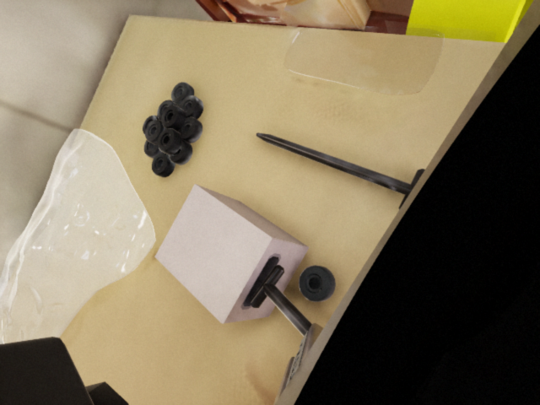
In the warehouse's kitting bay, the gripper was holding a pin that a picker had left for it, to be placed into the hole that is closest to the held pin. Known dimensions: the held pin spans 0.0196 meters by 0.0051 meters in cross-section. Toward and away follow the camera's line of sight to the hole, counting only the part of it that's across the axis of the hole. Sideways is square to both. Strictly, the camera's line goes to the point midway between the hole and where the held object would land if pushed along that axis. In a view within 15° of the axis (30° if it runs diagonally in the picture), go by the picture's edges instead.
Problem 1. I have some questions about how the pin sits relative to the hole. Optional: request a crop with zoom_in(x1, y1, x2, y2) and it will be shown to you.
zoom_in(210, 230, 340, 360)
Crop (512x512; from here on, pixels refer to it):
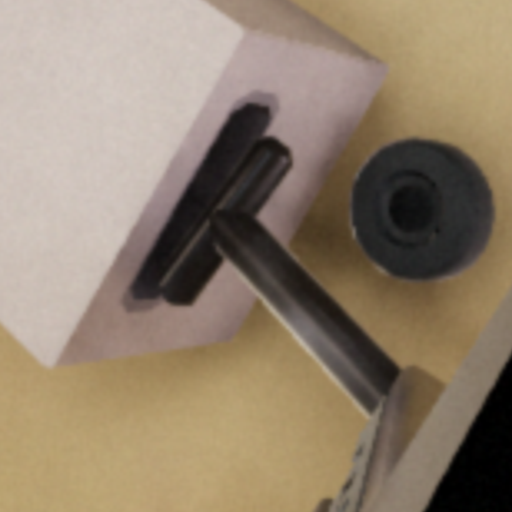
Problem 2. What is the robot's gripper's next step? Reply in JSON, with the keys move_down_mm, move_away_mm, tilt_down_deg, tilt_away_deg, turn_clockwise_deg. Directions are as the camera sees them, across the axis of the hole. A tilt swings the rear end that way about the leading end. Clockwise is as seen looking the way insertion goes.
{"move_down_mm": 0.3, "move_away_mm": -0.3, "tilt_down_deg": -6, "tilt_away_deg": 14, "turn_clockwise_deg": -7}
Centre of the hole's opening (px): (202, 202)
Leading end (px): (212, 207)
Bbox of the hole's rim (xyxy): [121, 100, 279, 301]
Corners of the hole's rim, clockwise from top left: (237, 100), (279, 107), (169, 297), (121, 301)
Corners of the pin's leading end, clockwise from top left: (255, 123), (280, 136), (170, 289), (143, 279)
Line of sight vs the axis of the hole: 64°
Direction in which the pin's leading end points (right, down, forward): [-0.55, -0.40, 0.74]
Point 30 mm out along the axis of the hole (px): (434, 391)
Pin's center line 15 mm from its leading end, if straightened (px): (322, 296)
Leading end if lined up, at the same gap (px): (210, 208)
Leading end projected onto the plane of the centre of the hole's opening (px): (204, 201)
